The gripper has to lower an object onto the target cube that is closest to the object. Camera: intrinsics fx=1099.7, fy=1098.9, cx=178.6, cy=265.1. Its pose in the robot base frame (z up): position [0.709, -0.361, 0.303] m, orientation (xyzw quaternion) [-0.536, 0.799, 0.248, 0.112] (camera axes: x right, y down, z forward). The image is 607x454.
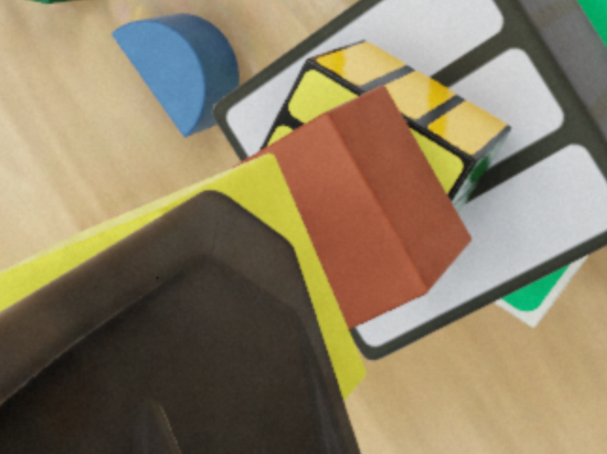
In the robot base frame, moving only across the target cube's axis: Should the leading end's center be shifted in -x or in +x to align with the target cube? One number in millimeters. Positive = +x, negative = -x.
-0.2
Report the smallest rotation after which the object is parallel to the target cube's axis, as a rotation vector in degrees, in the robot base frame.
[0, 0, 0]
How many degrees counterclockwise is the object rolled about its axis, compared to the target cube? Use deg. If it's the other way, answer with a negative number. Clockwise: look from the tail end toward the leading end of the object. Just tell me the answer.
-7.5
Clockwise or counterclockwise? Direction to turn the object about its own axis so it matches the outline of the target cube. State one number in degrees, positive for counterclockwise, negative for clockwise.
+7.5
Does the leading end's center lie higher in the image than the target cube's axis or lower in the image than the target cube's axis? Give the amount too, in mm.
higher, 0.3 mm
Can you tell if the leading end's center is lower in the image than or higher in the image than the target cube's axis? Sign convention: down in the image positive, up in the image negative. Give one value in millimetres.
-0.3
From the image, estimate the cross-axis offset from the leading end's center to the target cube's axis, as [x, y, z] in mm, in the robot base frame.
[-0.2, 0.2, 0.0]
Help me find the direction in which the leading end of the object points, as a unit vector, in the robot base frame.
[0.00, 0.00, -1.00]
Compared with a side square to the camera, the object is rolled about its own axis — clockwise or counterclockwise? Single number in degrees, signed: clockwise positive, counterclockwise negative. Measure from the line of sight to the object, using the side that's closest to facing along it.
+14.9
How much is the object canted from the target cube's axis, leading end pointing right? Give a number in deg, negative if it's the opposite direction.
-0.2
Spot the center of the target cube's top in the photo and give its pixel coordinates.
(293, 247)
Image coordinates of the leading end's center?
(221, 298)
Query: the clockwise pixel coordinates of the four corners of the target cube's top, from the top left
(167, 204), (325, 109), (430, 294), (264, 371)
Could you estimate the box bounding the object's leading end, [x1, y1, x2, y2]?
[86, 150, 370, 429]
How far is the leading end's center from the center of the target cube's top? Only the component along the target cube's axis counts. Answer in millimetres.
22.4 mm
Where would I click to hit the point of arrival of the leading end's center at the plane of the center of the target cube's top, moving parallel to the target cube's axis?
(294, 245)
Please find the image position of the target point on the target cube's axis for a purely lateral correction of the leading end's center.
(220, 300)
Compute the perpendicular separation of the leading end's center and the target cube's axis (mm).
0.3 mm
